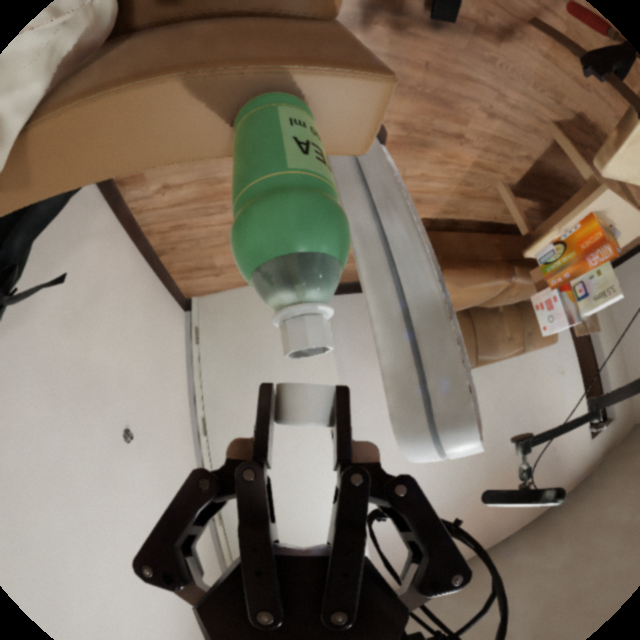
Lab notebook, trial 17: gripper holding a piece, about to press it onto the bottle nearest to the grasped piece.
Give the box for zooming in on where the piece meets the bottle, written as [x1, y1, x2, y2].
[250, 300, 400, 450]
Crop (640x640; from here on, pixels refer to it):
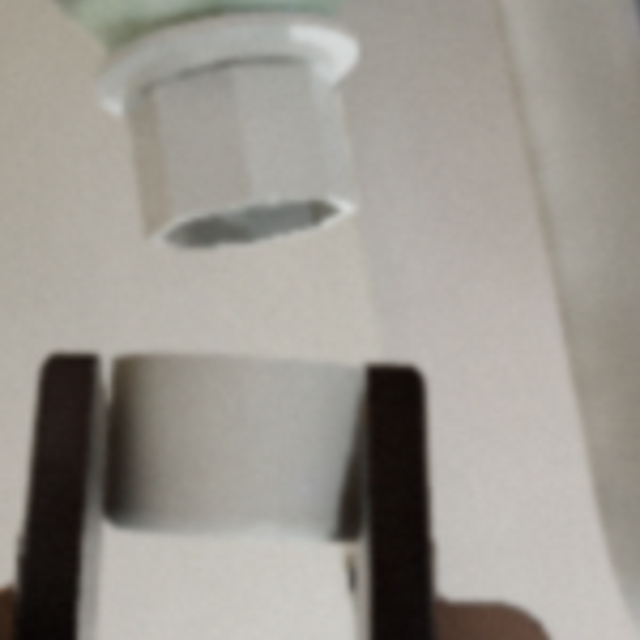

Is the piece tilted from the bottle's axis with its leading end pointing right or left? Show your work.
Leading end at (243, 369)
10 mm back along its center line: (239, 456)
If it were straight, that would be at (257, 455)
The difference has a component of 18.2 px left
At about 8.85 px/mm, that's 18.2 / 8.85 = 2.1 mm
Its tail end leans asin(2.1 / 10) = 12° that way, so its leading end points right
Final answer: Right

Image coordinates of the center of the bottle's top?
(252, 225)

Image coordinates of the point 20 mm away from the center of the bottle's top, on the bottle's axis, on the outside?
(280, 396)

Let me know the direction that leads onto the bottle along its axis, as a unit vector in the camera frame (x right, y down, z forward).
[-0.16, -0.94, 0.31]

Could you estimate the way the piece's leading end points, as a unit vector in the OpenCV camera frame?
[0.04, -0.94, 0.33]

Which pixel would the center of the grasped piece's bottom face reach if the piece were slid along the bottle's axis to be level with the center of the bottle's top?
(222, 233)
